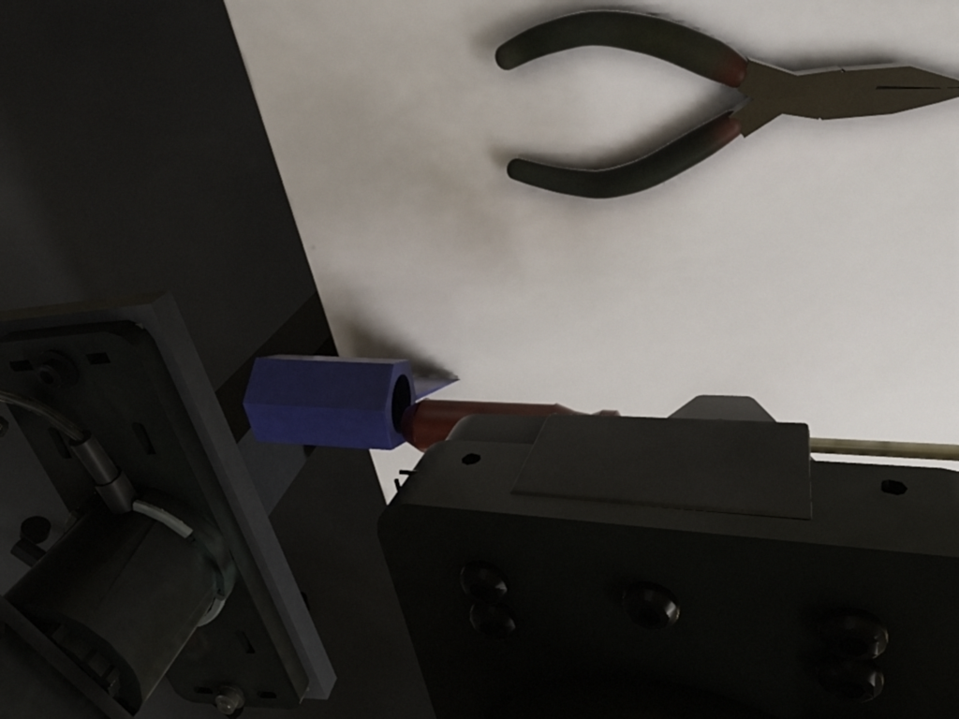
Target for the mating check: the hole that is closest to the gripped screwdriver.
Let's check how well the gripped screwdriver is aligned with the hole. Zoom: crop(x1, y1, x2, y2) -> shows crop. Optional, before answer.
crop(340, 340, 520, 520)
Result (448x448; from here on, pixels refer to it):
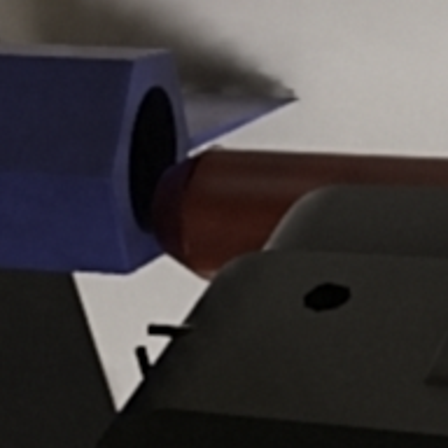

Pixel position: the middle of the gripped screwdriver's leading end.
[166, 210]

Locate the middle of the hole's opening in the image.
[153, 159]

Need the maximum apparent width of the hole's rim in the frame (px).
150 px

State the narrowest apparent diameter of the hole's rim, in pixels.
48 px

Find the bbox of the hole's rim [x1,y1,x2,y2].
[127, 85, 177, 234]

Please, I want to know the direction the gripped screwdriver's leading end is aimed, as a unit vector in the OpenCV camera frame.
[-0.92, -0.01, 0.40]

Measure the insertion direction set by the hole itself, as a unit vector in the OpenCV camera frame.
[-0.97, -0.04, 0.22]

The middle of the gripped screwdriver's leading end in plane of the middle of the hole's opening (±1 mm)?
Yes

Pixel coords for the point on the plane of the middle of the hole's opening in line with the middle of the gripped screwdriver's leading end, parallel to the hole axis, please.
[157, 210]

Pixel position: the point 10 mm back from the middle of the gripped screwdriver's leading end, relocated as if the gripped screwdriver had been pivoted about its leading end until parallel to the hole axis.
[252, 215]

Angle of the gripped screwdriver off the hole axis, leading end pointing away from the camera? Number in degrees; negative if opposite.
11

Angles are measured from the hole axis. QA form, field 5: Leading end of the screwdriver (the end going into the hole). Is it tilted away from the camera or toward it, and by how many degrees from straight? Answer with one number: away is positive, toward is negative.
11°

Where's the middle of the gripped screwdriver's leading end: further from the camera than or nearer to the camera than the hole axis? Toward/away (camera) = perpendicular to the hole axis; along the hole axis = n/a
Further

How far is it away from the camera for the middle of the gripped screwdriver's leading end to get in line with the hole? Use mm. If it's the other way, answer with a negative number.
-2.6

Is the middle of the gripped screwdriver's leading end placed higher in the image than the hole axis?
No

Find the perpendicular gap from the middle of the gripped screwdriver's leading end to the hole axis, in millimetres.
6.1 mm
